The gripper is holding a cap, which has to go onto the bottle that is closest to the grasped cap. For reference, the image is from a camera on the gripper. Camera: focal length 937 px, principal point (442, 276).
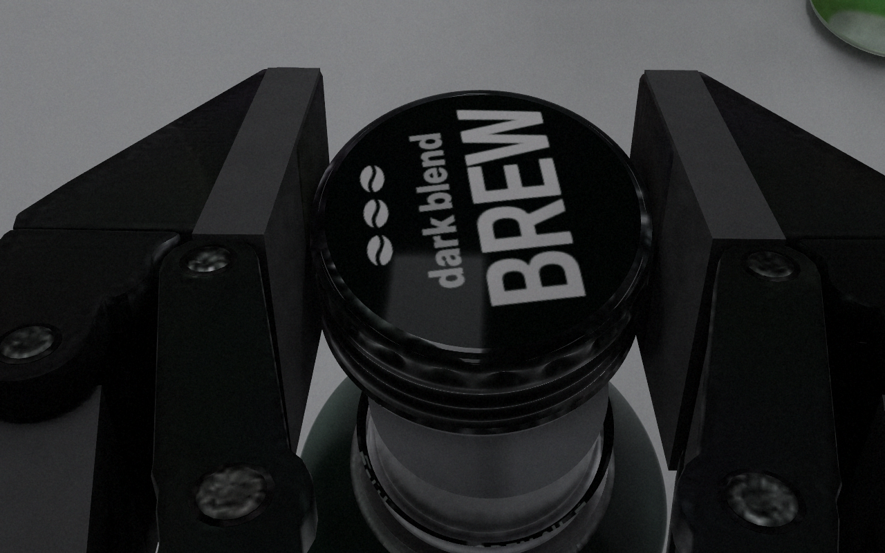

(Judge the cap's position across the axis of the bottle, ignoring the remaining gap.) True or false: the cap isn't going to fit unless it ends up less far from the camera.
True
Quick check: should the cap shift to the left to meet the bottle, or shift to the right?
It should shift to the right.
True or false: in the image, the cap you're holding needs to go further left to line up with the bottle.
False
